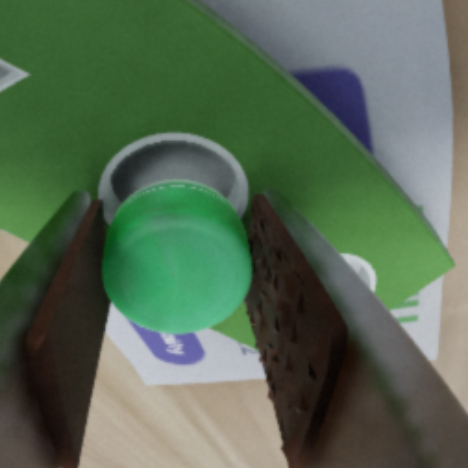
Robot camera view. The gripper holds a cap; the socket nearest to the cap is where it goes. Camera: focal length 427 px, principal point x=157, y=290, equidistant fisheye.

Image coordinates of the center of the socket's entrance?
x=173, y=199
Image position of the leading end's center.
x=176, y=240
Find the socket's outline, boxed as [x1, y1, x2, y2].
[106, 140, 240, 248]
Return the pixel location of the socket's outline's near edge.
x=171, y=140
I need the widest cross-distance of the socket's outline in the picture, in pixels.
134 px
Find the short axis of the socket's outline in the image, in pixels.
107 px
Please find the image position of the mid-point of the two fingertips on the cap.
x=176, y=250
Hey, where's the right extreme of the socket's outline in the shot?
x=240, y=197
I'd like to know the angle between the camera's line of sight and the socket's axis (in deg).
36 deg
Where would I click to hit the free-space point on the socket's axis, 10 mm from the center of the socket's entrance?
x=174, y=227
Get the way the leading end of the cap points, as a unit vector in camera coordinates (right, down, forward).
[0.02, -0.62, 0.79]
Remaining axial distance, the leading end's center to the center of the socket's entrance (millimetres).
9.8 mm
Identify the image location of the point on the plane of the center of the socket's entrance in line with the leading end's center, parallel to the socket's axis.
x=175, y=212
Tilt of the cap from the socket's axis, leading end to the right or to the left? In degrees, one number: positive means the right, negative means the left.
0
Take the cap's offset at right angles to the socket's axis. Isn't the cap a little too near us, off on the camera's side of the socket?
No
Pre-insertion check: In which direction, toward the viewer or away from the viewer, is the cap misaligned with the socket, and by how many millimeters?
Away from the viewer, 4.0 mm
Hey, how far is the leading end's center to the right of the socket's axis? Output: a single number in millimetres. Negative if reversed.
0.3
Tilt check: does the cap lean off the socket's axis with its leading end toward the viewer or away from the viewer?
Away
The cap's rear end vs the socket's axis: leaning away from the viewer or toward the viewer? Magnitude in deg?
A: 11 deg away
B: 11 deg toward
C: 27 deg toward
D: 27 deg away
B
